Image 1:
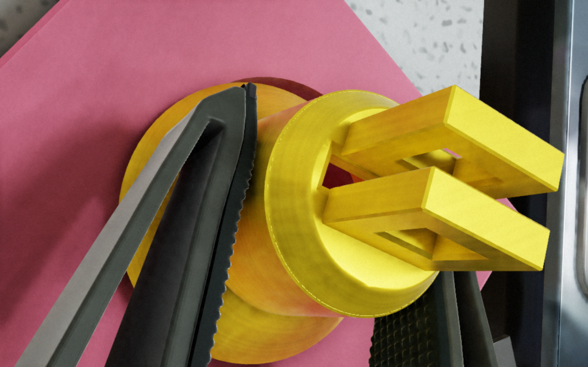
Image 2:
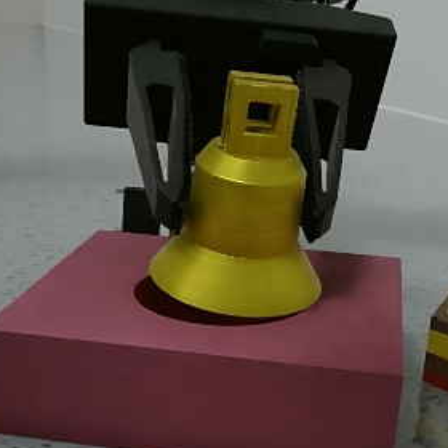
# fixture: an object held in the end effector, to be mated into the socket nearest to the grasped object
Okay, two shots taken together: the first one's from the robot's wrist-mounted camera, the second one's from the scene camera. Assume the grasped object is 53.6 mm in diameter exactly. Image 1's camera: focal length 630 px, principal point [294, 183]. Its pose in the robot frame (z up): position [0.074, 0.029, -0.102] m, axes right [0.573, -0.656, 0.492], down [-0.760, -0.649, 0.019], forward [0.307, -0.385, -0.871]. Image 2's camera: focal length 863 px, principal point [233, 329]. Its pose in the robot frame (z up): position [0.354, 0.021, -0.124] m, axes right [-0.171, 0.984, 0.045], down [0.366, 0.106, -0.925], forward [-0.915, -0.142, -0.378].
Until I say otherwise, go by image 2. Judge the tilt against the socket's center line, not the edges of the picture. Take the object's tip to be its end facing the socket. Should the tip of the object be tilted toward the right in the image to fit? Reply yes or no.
yes
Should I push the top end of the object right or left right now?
Left
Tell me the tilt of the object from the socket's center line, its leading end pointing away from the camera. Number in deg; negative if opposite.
7
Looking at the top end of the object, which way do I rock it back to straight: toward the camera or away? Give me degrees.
Away from the camera, 7°
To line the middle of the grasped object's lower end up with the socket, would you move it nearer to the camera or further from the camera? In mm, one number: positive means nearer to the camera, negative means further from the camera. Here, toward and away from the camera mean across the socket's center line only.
4
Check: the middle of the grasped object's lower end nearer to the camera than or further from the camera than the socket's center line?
further
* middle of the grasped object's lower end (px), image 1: [259, 219]
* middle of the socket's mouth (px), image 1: [272, 212]
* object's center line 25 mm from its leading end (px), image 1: [327, 208]
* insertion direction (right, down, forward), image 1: [-0.49, -0.02, 0.87]
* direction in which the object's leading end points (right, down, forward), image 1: [-0.48, 0.12, 0.87]
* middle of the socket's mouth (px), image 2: [222, 292]
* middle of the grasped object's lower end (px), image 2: [235, 275]
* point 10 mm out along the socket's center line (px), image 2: [223, 261]
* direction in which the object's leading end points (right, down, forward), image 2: [-0.13, 0.87, 0.48]
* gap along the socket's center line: 5 mm
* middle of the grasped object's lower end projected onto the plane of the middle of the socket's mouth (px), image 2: [235, 289]
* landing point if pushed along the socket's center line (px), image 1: [249, 218]
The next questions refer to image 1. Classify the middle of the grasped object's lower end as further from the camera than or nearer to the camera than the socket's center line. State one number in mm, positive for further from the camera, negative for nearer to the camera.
-5
